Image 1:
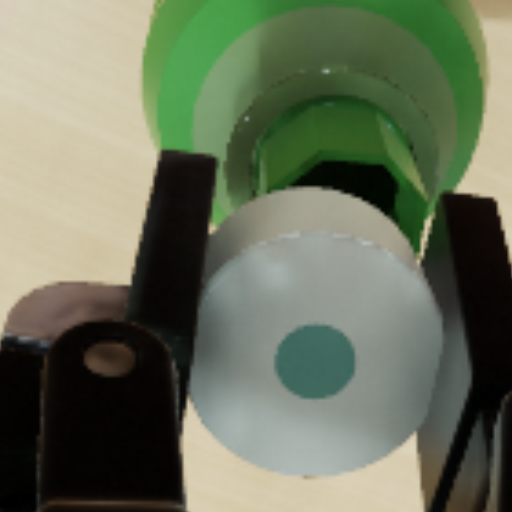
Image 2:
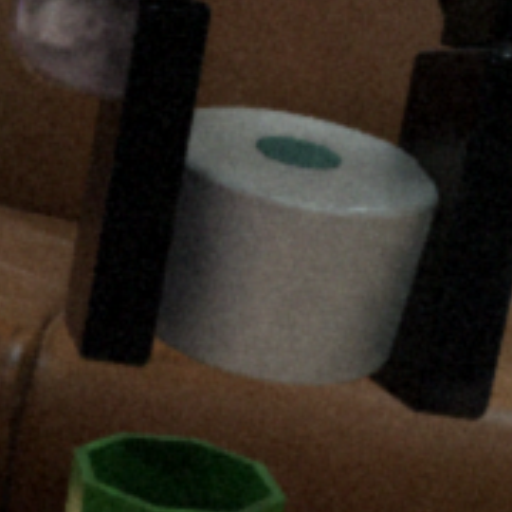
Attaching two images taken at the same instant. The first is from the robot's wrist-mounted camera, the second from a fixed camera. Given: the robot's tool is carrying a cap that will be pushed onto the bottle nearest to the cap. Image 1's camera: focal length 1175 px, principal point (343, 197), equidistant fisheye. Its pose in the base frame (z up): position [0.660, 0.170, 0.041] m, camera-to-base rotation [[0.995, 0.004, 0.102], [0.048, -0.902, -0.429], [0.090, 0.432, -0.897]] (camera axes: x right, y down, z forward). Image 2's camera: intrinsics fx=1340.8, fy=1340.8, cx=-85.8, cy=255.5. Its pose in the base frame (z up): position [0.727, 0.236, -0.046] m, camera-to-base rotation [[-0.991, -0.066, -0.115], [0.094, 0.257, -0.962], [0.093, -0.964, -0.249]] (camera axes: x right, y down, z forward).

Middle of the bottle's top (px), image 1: (344, 226)
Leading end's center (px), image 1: (305, 299)
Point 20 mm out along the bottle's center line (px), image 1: (358, 298)
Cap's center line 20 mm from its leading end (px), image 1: (315, 359)
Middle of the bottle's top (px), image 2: (177, 472)
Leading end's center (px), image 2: (253, 320)
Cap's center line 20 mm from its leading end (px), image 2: (296, 157)
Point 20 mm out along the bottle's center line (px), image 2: (202, 308)
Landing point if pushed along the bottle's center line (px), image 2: (228, 472)
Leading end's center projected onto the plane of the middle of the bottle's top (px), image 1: (297, 232)

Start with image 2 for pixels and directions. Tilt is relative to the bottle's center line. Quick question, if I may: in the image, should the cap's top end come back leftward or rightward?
It should come back 5° leftward.

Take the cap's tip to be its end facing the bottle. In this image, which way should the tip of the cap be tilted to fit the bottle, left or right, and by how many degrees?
Right, 5 degrees

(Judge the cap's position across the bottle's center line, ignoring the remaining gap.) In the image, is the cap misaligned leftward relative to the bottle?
No

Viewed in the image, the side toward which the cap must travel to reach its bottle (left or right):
Left

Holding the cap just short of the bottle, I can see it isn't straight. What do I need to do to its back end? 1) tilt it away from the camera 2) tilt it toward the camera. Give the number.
1

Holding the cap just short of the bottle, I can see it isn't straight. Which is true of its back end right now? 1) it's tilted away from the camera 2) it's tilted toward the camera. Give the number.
2

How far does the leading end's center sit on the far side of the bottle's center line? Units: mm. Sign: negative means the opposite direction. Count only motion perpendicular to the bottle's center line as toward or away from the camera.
3.2

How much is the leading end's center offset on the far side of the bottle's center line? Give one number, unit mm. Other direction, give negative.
3.2

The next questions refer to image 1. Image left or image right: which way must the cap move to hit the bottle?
Image right
